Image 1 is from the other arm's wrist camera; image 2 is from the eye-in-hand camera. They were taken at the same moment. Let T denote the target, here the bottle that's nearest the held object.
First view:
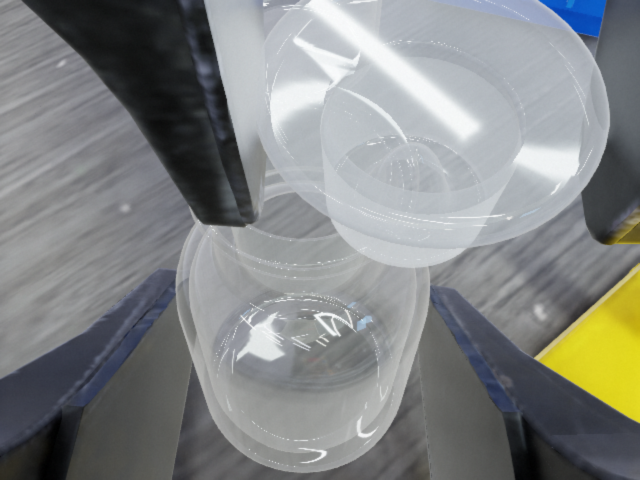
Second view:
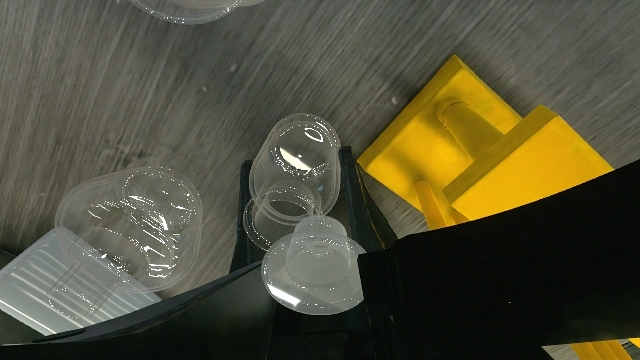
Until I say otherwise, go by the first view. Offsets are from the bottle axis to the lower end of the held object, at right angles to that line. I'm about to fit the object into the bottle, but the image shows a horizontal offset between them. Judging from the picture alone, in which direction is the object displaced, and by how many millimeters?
Right, 14 mm.
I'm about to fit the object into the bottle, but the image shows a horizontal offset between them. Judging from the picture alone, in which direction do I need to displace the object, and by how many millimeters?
Left, 14 mm.
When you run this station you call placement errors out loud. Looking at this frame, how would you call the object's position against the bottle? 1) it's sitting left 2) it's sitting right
2
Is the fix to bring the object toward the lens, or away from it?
Away from the lens, 5 mm.
